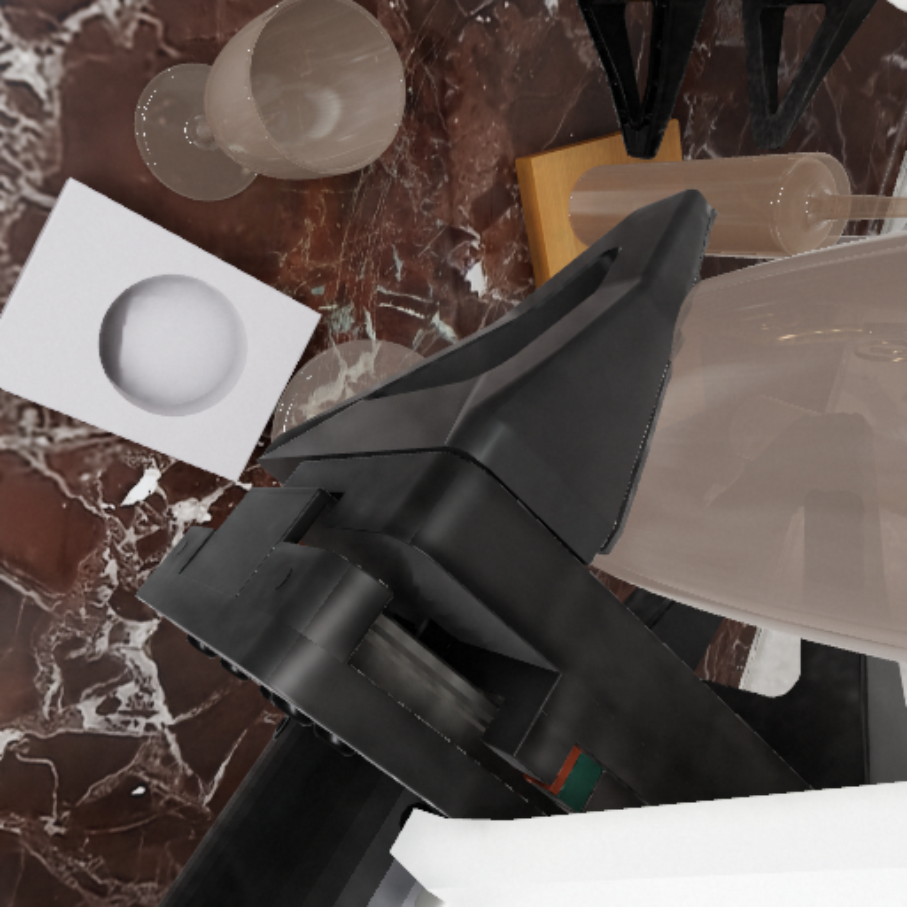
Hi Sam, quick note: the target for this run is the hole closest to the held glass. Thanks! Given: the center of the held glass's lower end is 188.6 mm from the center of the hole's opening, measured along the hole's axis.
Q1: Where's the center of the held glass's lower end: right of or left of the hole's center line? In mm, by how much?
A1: Right, 34 mm

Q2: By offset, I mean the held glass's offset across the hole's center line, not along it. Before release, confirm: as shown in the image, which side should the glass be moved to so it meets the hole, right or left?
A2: Left

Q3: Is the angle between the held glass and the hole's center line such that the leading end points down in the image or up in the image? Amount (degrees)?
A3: Down, 14 degrees

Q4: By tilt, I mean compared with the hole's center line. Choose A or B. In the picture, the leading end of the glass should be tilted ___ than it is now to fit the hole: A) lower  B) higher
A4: B

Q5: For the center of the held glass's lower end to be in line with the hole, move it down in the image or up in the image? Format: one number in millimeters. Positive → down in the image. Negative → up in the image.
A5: -6

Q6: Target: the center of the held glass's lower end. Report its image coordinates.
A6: (372, 442)

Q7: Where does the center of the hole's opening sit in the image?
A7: (175, 347)

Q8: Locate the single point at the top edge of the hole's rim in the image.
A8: (168, 274)

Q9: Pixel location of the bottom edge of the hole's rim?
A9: (182, 416)

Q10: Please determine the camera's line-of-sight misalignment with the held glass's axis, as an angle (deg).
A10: 21 degrees

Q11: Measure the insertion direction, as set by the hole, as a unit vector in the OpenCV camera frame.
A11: [-0.45, -0.26, 0.85]

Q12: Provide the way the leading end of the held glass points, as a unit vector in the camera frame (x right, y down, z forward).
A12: [-0.45, -0.02, 0.89]

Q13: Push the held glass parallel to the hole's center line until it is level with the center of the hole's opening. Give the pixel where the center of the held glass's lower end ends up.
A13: (243, 353)

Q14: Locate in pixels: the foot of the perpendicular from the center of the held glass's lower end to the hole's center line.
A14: (271, 437)
